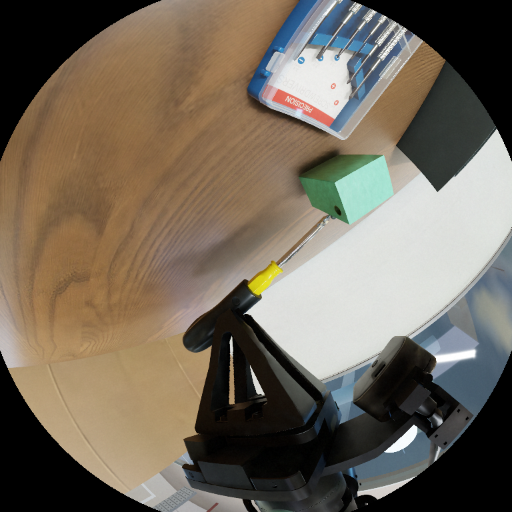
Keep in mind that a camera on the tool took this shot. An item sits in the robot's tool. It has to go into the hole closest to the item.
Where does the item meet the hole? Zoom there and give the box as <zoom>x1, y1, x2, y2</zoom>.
<zoom>270, 160, 370, 260</zoom>
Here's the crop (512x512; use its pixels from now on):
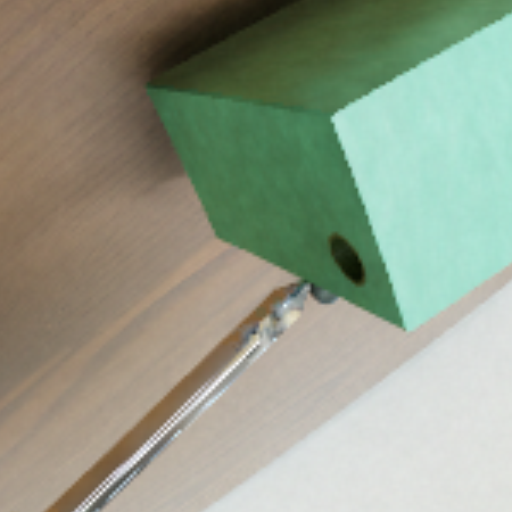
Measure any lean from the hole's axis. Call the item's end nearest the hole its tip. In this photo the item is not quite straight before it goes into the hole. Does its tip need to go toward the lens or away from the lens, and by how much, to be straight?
Away from the lens, 5°
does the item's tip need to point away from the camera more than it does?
yes
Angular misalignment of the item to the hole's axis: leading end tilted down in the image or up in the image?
Up
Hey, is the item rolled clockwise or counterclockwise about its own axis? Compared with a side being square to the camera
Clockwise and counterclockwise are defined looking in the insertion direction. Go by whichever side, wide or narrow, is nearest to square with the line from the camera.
Clockwise
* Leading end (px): (306, 283)
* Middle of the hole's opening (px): (347, 259)
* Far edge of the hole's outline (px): (338, 265)
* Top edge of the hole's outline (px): (333, 237)
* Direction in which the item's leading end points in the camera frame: [0.71, -0.69, -0.16]
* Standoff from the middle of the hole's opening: 6.8 mm
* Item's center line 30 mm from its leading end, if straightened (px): (112, 405)
